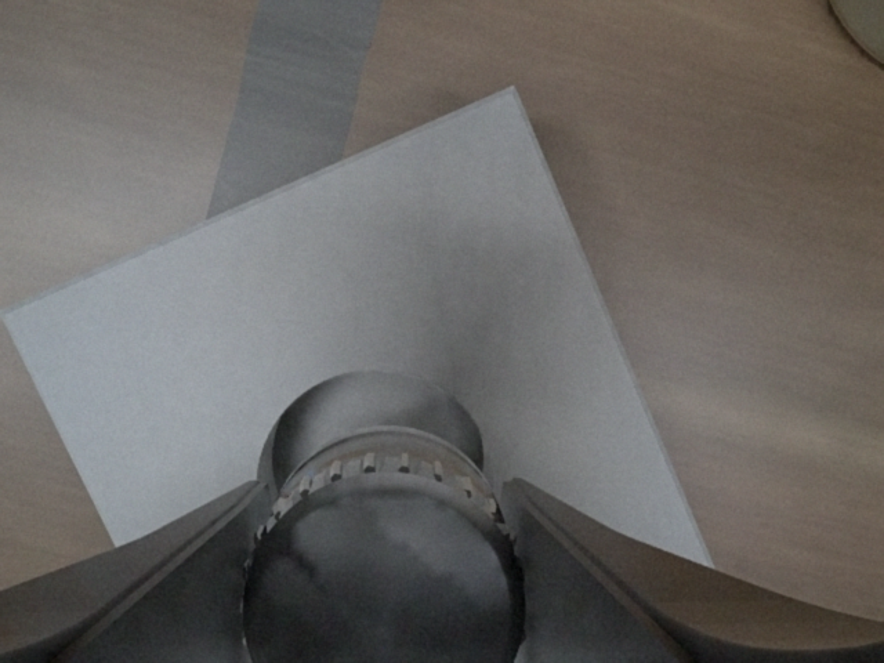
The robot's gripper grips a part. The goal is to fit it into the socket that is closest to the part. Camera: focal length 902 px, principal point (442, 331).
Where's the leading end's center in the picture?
(387, 537)
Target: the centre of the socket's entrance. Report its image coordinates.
(375, 486)
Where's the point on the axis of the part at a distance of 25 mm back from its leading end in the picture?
(385, 602)
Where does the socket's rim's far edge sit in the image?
(368, 600)
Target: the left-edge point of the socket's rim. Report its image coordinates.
(256, 479)
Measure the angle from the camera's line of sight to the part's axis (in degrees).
17 degrees
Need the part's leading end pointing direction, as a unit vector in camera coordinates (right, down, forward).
[-0.05, -0.08, 1.00]
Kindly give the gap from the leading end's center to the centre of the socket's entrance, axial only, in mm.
14.0 mm
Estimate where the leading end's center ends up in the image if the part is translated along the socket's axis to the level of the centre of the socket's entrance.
(388, 509)
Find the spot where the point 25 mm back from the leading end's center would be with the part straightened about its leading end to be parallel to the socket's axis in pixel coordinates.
(384, 607)
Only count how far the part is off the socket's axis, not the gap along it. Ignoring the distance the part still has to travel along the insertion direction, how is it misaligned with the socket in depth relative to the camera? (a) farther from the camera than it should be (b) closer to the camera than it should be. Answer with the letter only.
a
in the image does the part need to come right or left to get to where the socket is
left
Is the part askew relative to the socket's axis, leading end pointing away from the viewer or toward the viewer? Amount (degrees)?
away, 1 degree
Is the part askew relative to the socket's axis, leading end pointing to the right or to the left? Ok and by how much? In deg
0 degrees
